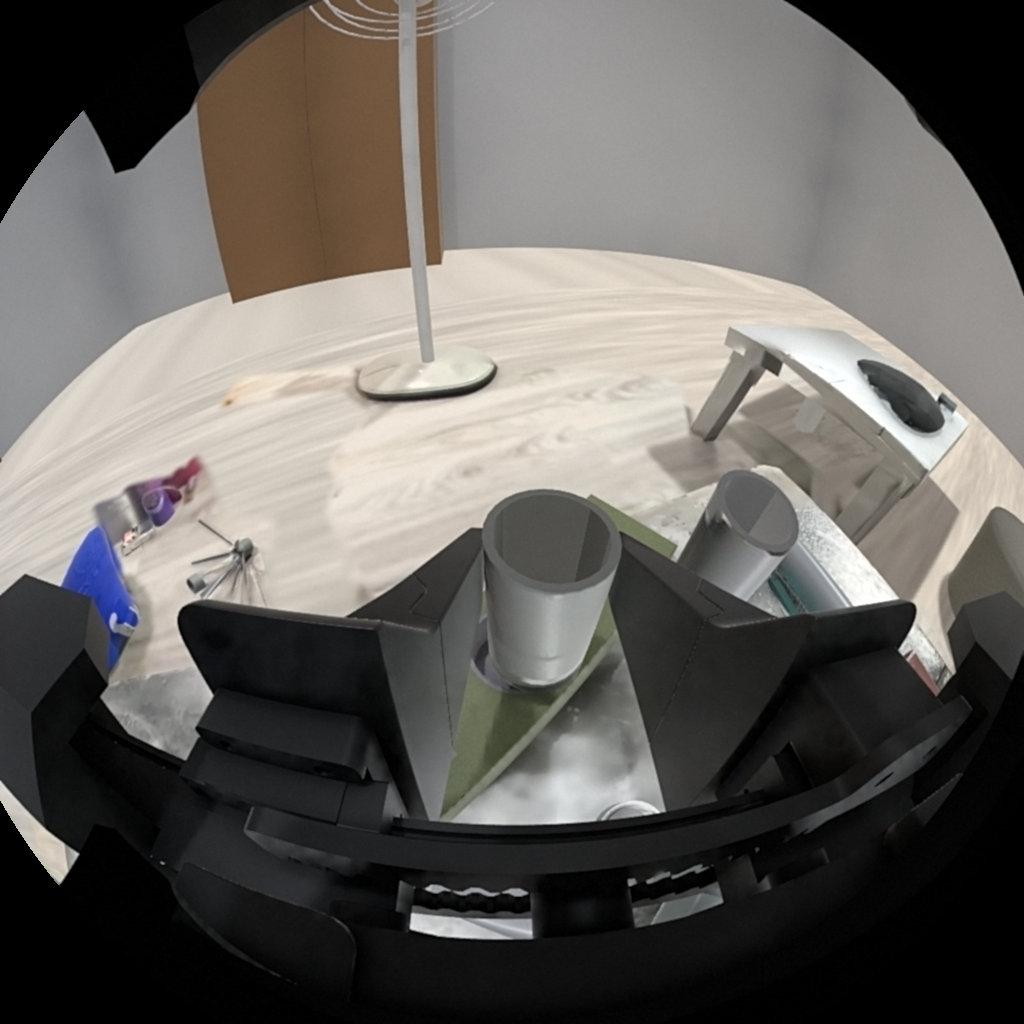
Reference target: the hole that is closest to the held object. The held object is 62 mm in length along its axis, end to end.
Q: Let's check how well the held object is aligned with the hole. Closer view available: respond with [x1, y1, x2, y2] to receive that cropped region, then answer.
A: [420, 480, 700, 760]
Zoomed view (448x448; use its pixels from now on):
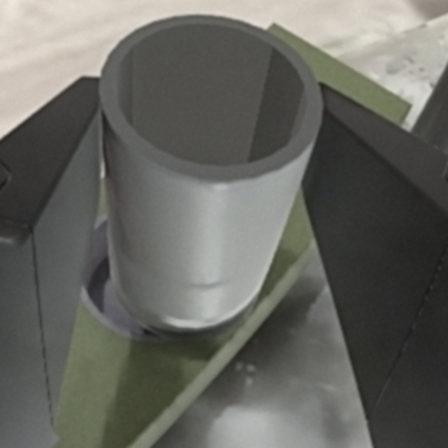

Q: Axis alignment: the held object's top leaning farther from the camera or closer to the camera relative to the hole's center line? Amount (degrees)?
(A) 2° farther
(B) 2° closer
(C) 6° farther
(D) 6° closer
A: A

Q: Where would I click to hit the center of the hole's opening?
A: [153, 267]

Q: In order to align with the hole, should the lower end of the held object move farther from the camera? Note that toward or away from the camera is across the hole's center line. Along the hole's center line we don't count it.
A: Yes

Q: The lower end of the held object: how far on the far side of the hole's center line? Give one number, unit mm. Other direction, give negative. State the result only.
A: -5.2

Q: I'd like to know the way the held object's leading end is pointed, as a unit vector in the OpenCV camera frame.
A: [-0.02, 0.71, 0.70]

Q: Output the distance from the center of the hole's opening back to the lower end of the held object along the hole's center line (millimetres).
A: 10.4 mm

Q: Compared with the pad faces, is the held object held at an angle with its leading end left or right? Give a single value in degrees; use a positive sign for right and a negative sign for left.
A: 2

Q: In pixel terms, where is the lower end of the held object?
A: [185, 272]

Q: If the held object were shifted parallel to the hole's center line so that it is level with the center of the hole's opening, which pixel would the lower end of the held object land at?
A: [183, 289]

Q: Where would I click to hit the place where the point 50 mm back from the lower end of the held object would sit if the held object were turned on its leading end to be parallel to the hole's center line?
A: [202, 148]
